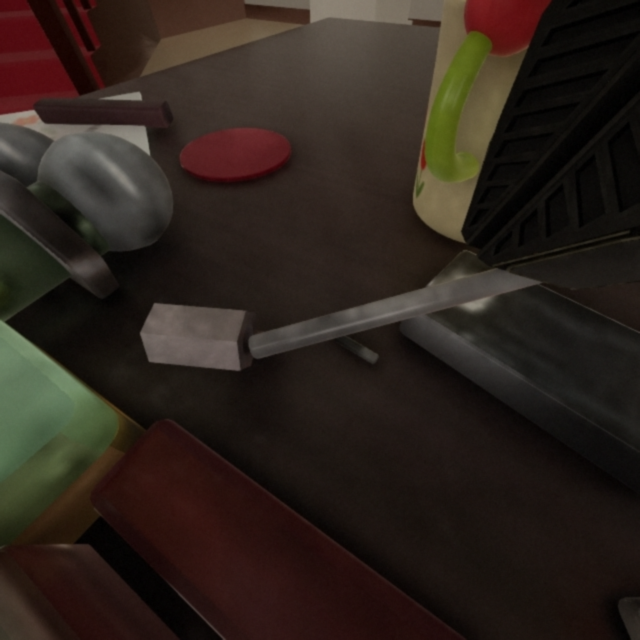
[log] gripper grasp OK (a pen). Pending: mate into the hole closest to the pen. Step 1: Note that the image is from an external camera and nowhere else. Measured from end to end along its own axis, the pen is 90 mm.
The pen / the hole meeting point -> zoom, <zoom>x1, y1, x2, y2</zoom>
<zoom>230, 250, 400, 420</zoom>
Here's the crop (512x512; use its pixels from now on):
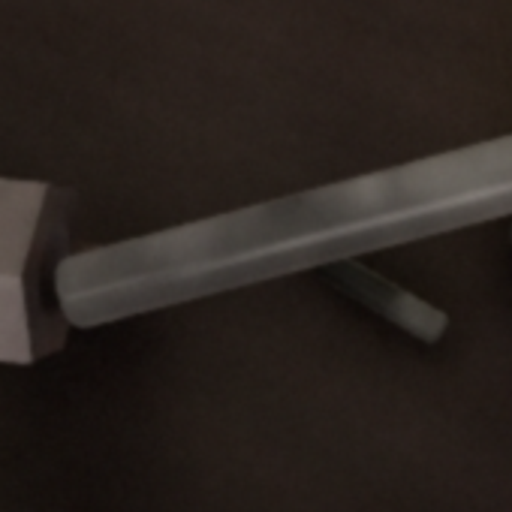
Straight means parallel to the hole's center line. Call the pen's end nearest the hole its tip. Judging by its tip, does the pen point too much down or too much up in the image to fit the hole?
down
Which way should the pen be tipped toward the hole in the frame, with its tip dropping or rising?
rising
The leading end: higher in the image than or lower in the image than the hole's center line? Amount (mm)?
2.1 mm lower
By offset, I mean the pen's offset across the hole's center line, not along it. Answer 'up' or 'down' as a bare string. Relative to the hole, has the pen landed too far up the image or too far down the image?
down
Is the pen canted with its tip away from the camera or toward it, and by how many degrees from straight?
Tip away from the camera, 3°
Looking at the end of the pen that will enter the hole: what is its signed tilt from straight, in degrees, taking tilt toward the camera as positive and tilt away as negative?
-3°
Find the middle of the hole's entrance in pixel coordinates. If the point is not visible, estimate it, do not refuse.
[55, 270]
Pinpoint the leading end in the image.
[66, 295]
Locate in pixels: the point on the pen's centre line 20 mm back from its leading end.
[280, 236]
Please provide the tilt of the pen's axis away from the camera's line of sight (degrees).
71
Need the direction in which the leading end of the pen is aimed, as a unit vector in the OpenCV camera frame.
[-0.96, 0.26, 0.09]
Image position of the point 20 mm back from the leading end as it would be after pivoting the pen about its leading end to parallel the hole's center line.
[288, 315]
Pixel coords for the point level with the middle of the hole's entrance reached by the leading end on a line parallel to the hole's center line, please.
[48, 293]
